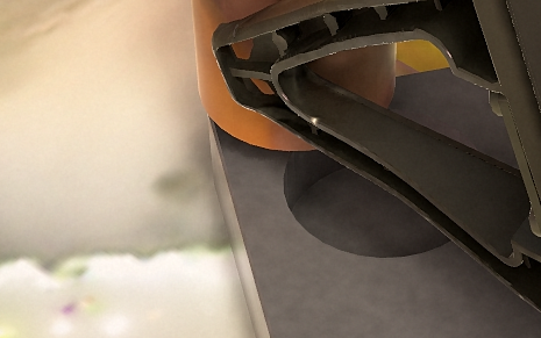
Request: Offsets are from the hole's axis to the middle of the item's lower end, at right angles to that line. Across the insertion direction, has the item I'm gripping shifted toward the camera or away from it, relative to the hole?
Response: It has shifted away from the camera.
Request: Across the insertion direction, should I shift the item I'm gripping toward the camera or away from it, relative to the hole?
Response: I should shift it toward the camera.
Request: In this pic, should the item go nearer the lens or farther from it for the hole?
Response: Nearer
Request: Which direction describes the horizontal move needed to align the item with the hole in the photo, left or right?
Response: Right
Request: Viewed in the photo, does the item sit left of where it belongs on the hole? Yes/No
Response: Yes
